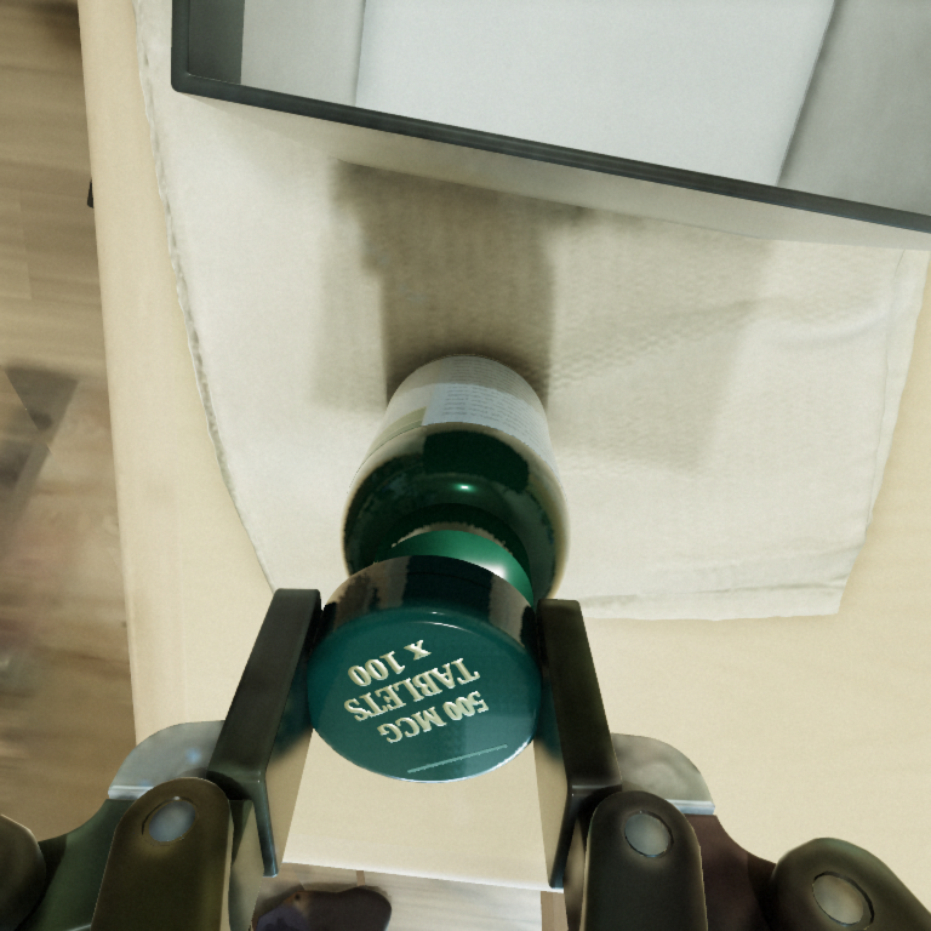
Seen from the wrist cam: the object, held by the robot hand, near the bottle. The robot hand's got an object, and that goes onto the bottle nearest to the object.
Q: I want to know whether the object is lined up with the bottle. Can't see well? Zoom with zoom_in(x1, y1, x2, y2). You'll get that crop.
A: zoom_in(180, 430, 580, 830)
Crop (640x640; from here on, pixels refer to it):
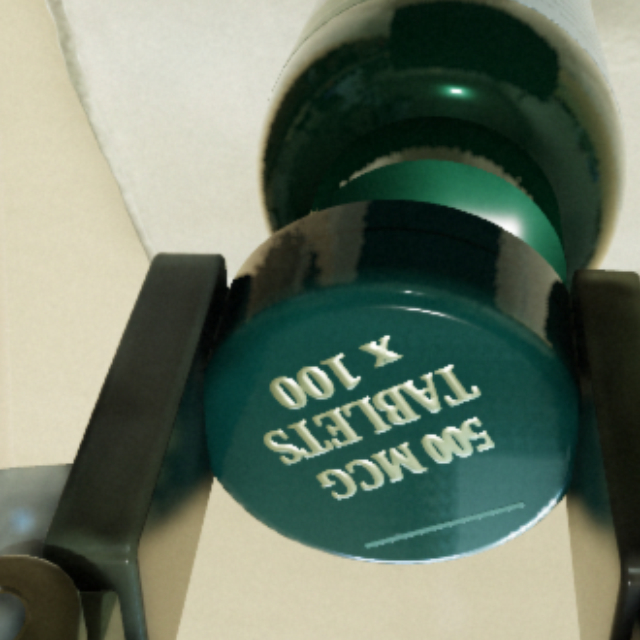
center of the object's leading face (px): [401, 342]
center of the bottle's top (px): [431, 281]
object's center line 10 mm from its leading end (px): [393, 411]
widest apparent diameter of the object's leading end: 359 px
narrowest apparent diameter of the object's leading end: 267 px
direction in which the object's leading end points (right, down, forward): [0.03, -0.48, 0.88]
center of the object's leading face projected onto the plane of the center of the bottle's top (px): [403, 325]
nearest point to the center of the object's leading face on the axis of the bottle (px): [429, 297]
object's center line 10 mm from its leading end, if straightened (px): [393, 401]
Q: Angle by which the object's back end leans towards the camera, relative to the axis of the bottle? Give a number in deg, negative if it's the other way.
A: -7
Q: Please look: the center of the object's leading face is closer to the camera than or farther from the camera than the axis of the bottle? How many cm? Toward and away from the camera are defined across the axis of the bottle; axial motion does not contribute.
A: 0.6 cm farther
